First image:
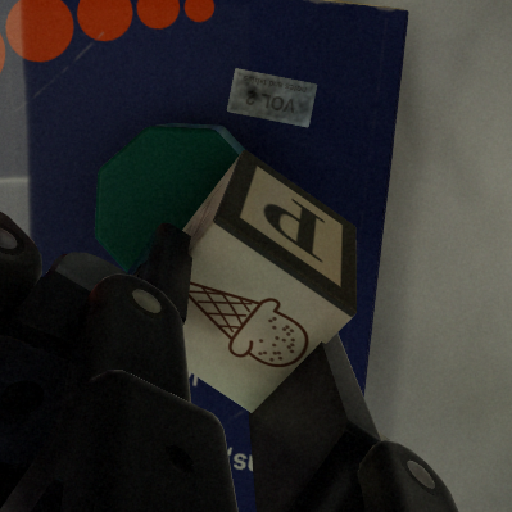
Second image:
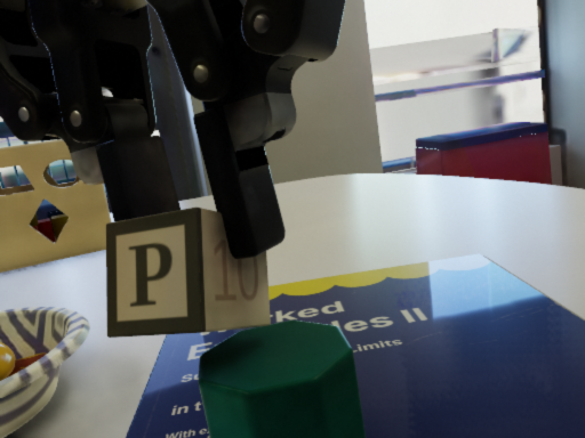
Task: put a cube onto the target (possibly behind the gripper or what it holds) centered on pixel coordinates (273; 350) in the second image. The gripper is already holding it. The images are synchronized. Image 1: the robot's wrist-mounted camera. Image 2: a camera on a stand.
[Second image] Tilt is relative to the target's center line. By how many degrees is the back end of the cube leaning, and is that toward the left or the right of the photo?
8°, toward the right.
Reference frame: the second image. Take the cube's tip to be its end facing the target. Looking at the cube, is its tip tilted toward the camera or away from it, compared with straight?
toward
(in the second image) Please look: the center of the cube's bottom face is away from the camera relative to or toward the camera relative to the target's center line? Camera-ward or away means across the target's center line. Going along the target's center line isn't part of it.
away
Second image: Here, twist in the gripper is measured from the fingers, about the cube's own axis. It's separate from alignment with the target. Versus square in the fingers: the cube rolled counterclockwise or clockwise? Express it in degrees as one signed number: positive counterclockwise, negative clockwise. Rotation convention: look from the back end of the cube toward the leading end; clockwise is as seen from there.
0
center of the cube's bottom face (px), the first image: [259, 236]
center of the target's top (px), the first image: [177, 209]
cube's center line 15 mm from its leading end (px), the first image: [249, 277]
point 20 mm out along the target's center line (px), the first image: [164, 223]
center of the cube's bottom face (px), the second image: [192, 331]
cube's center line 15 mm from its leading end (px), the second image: [190, 273]
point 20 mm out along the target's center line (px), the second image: [260, 277]
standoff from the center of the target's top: 7.8 mm
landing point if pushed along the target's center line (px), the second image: [198, 358]
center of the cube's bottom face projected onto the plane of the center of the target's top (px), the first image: [259, 230]
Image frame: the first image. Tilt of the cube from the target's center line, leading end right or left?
right
